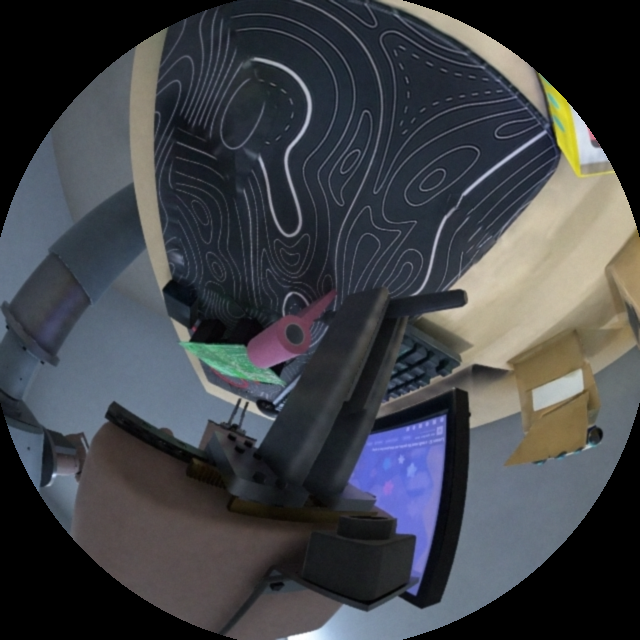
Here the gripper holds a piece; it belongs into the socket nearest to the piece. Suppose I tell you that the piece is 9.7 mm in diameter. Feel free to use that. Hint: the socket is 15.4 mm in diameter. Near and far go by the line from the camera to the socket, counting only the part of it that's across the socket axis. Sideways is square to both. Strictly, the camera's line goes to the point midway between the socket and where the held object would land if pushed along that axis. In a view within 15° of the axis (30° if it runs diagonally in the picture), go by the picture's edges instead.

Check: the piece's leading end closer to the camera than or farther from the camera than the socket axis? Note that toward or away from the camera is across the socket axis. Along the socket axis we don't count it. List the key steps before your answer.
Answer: Leading end at (312, 320), socket at (294, 334)
Gap along the axis ≈ 20.6 mm
Pushed straight in, it lands at (295, 330)
Its miss has a component of 2.6 px farther from the camera
Scale that way ≈ 1.06 px/mm
Offset = 2.6 / 1.06 = 2.5 mm
Answer: Farther

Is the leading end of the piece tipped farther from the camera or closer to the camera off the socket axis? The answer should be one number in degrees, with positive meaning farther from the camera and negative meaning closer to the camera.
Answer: 12

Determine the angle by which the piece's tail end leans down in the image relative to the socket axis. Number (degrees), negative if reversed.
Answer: 12

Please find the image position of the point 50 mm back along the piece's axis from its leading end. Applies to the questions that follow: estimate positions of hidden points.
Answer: (368, 312)

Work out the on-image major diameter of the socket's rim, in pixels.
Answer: 21 px

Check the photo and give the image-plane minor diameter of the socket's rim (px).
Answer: 16 px

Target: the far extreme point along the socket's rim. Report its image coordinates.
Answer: (301, 330)

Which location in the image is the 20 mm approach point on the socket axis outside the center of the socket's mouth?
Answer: (311, 325)
